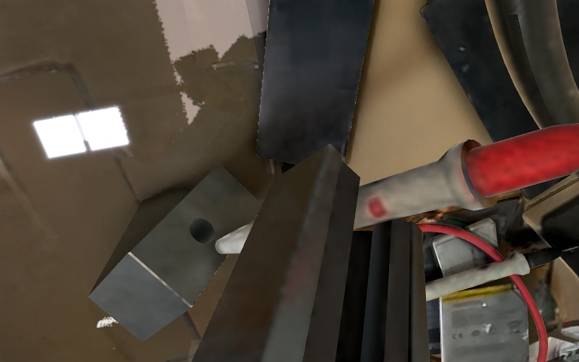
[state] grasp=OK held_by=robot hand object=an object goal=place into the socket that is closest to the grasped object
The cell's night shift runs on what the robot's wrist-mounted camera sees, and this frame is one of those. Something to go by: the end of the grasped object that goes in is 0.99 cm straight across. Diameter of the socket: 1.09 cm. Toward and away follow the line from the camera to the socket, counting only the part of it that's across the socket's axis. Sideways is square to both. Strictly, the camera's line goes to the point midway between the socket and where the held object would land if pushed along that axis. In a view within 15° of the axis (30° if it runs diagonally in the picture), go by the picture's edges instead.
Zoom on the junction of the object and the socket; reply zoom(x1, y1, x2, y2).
zoom(140, 200, 260, 320)
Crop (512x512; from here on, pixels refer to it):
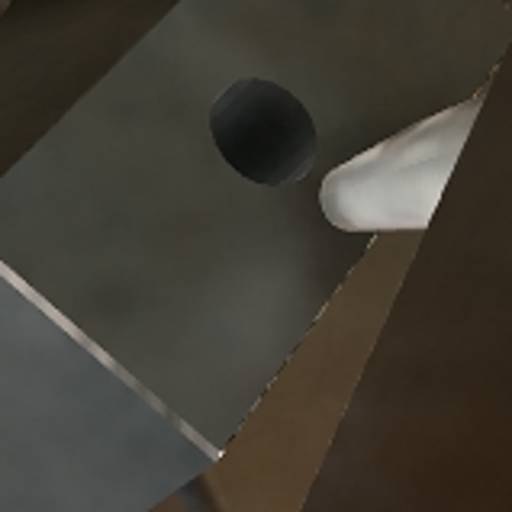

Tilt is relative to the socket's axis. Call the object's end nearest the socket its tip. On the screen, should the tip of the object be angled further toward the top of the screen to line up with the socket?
No

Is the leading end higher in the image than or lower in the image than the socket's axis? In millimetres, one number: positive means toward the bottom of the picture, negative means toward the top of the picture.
9.7

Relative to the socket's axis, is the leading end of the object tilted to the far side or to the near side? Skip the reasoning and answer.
Far side

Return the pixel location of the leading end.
[349, 197]

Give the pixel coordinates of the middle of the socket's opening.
[264, 131]

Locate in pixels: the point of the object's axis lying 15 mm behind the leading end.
[434, 173]

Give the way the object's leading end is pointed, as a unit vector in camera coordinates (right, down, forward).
[-0.61, 0.26, 0.75]

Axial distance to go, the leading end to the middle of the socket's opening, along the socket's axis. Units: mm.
2.2 mm

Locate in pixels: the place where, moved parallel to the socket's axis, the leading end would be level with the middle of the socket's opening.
[337, 207]
